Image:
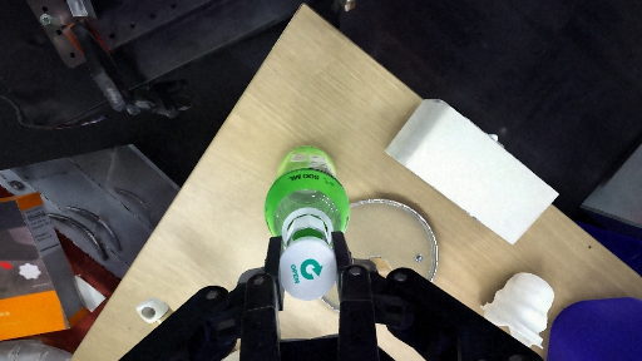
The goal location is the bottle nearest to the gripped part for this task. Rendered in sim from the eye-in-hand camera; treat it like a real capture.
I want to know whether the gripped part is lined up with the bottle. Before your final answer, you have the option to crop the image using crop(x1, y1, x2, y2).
crop(250, 190, 380, 320)
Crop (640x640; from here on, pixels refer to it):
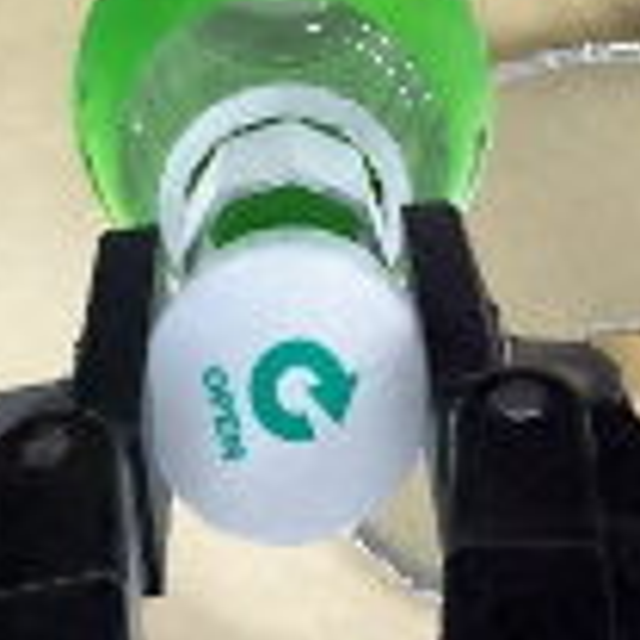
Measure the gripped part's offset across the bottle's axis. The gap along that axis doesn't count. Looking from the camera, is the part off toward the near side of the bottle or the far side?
Far side
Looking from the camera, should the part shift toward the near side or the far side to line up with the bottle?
Near side
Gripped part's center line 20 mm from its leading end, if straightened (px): [292, 460]
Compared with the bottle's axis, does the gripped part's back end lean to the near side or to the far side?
Near side
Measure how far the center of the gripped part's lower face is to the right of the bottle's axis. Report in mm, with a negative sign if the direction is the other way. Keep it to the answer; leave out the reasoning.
0.3
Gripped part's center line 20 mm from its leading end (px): [287, 391]
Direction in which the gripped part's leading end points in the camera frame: [-0.02, 0.12, 0.99]
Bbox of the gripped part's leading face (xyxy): [159, 227, 422, 497]
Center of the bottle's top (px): [286, 269]
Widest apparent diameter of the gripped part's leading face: 272 px
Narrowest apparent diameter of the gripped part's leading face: 262 px
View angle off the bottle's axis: 25.2°
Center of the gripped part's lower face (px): [290, 360]
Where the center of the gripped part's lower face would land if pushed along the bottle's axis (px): [290, 323]
